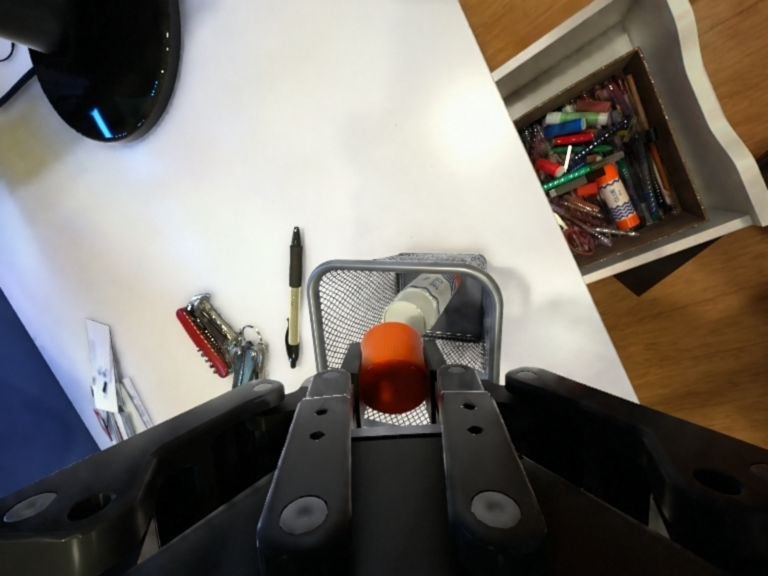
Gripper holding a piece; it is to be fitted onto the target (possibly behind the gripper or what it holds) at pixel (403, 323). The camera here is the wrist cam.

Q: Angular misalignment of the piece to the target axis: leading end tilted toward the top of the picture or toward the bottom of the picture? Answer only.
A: up
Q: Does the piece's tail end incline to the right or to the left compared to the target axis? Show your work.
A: Leading end at (392,348)
20 mm back along its center line: (393,381)
If it were straight, that would be at (373,371)
The difference has a component of 18.5 px to the right
At about 2.57 px/mm, that's 18.5 / 2.57 = 7.2 mm
Its tail end leans asin(7.2 / 20) = 21° that way, so its leading end points to the left
Answer: right
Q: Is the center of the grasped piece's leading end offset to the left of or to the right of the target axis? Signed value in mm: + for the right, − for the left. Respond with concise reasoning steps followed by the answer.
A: Leading end at (392,348), target at (403,323)
Gap along the axis ≈ 29.6 mm
Pushed straight on, it lands at (412,323)
Its miss has a component of 8.6 px to the right
Scale that way ≈ 1.91 px/mm
Offset = 8.6 / 1.91 = 4.5 mm
Answer: 4.5
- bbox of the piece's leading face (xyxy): [360, 321, 423, 373]
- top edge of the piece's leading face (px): (392,321)
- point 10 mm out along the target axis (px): (397,330)
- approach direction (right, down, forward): [0.36, -0.27, 0.89]
